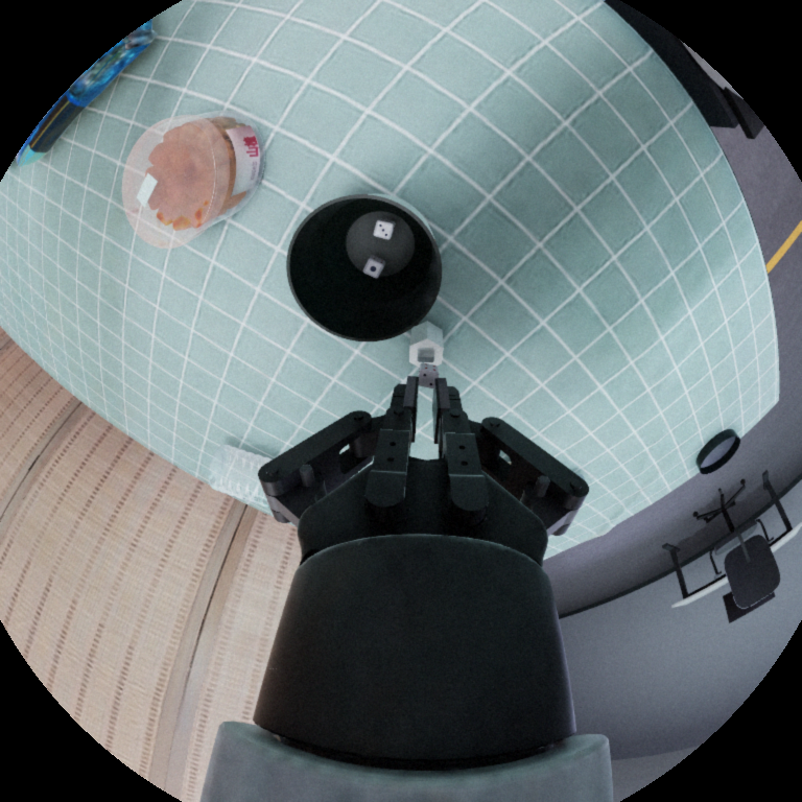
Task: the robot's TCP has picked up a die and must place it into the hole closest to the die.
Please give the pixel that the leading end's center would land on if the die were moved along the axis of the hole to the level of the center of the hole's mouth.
(428, 347)

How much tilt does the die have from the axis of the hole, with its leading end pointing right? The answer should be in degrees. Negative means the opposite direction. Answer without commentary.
-1

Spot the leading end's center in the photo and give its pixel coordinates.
(427, 371)

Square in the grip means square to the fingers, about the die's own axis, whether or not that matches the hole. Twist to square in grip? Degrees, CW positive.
-11°

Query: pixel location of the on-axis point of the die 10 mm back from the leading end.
(427, 378)

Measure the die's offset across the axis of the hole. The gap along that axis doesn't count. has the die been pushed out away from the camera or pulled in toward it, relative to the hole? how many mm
pulled in toward the camera, 6 mm

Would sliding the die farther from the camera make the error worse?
No

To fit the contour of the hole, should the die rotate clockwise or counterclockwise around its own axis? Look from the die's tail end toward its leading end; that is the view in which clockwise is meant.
Counterclockwise

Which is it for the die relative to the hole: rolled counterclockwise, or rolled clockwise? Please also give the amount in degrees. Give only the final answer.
Clockwise, 10 deg

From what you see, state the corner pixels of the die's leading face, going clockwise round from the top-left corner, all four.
(420, 361), (439, 365), (434, 381), (416, 377)

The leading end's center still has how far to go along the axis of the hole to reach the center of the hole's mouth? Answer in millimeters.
29 mm

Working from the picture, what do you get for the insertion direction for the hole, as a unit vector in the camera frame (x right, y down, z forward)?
[0.08, -0.65, 0.76]

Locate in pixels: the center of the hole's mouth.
(426, 355)

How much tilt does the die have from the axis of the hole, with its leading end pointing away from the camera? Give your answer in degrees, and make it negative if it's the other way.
9

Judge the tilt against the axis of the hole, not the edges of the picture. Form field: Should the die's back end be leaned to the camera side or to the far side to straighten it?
The back end should be leaned 9° to the far side.

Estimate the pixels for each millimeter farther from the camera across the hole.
1.2
